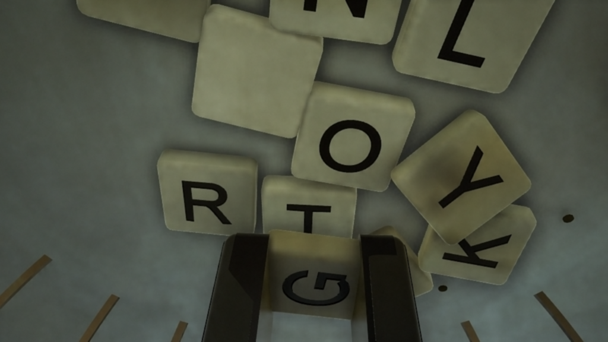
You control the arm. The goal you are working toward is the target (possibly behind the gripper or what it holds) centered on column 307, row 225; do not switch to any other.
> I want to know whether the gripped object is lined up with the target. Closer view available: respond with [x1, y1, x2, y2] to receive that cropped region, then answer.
[210, 112, 440, 342]
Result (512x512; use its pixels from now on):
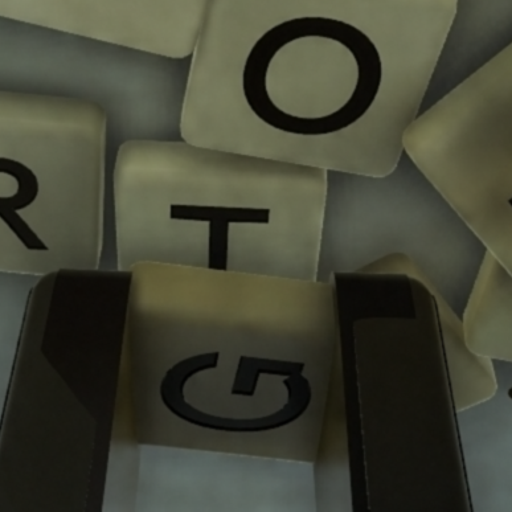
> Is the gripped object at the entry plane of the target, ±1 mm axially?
no
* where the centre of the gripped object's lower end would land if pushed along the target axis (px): (238, 235)
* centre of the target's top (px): (217, 252)
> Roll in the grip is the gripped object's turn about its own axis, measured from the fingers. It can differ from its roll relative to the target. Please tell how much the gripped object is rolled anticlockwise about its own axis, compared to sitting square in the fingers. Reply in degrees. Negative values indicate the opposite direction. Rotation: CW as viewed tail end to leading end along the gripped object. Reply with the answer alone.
-7
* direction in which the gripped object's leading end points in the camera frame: [0.04, -0.67, 0.74]
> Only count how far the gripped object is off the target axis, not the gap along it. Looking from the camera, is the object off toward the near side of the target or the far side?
Near side
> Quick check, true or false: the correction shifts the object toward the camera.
False
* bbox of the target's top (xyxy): [110, 168, 330, 326]
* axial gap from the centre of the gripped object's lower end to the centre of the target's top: 12.6 mm
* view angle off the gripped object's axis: 54°
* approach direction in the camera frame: [0.05, -0.62, 0.78]
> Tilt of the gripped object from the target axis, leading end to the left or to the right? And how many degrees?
left, 1°
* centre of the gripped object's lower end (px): (234, 344)
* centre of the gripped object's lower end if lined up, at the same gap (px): (210, 361)
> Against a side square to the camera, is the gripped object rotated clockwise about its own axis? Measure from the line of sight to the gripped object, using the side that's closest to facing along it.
yes
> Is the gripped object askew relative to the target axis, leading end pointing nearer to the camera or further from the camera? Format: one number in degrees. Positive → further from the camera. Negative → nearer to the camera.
-4
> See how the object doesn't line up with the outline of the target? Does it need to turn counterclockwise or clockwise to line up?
counterclockwise
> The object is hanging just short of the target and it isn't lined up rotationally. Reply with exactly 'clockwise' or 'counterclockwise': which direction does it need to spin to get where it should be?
counterclockwise
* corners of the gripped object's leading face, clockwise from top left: (128, 254), (377, 285), (324, 420), (109, 395)
